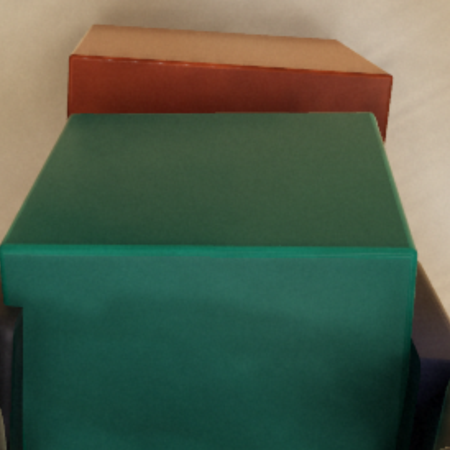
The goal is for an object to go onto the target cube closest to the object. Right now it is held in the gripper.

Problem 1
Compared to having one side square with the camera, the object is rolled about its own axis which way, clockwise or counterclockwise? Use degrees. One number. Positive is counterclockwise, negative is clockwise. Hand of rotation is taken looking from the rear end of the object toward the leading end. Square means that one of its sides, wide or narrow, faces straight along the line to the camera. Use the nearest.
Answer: 4
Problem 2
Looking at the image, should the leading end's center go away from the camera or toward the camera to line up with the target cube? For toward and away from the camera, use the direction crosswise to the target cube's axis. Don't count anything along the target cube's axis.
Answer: toward
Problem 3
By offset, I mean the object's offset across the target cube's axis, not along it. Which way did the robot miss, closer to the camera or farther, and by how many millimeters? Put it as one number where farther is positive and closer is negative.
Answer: +2.7 mm
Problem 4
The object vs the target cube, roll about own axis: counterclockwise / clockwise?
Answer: counterclockwise
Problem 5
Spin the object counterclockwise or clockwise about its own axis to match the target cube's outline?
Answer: clockwise
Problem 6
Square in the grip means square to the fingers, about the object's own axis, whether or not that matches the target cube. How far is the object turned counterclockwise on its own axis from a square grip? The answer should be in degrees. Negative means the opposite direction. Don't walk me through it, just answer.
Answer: 5
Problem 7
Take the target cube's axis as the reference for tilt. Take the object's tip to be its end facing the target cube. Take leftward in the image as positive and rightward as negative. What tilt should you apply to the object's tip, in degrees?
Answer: 7°
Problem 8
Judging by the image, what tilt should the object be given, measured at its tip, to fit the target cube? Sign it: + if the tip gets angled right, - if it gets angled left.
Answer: -7°
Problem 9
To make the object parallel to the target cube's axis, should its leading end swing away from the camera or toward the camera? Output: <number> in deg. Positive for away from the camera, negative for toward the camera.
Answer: 7
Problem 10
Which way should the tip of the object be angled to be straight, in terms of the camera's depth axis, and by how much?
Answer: Away from the camera, 7°
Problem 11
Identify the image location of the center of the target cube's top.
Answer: (219, 222)
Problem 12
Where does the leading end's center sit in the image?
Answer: (221, 248)
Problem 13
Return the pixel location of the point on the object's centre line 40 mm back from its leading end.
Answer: (211, 400)
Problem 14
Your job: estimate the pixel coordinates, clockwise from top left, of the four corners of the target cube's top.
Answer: (67, 53), (396, 73), (357, 376), (56, 359)
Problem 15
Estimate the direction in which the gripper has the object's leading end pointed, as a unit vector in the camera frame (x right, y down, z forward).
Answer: [0.09, -0.42, 0.90]
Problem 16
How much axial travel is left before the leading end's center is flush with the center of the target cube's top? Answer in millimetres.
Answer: 5.1 mm
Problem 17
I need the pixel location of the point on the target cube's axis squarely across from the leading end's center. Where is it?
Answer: (221, 232)
